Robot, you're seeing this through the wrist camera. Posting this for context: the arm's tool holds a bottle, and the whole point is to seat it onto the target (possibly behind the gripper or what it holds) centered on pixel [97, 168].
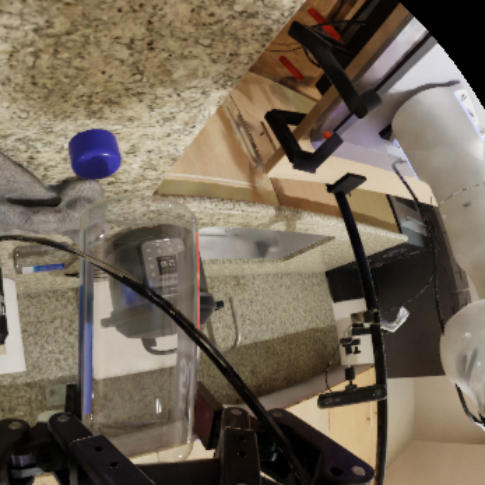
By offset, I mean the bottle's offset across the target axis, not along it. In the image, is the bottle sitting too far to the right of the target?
Yes
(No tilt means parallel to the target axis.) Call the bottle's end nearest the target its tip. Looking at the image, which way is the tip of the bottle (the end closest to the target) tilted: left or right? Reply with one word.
right
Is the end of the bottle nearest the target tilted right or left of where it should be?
right
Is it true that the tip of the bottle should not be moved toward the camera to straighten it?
Yes
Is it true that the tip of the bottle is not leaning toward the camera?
No
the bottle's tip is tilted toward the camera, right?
yes
